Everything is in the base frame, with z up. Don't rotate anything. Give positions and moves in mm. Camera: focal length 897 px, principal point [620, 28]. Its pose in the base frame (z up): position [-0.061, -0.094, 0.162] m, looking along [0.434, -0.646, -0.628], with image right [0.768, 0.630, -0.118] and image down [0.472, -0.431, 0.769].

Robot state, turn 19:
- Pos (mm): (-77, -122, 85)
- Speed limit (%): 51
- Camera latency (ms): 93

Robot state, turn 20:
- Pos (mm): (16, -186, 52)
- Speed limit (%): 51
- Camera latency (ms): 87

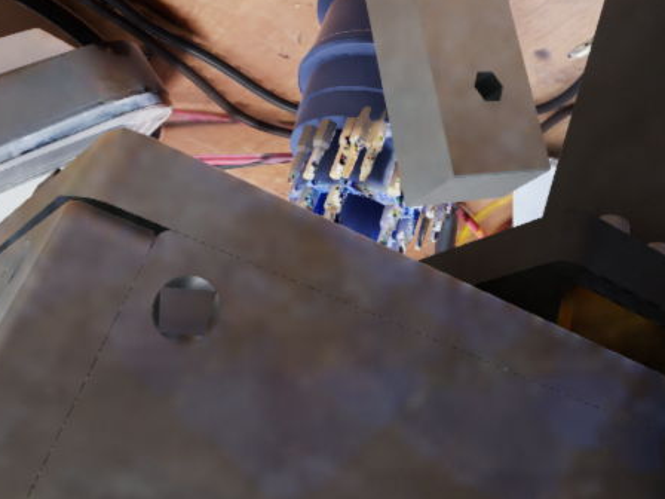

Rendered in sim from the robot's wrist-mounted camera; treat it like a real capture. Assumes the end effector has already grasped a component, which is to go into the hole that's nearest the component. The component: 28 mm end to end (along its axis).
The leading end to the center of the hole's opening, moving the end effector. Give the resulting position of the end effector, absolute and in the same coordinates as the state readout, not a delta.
(10, -207, 52)
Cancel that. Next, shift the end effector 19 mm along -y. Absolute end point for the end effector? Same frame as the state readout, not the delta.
(16, -205, 52)
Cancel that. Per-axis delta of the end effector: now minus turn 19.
(93, -64, -33)
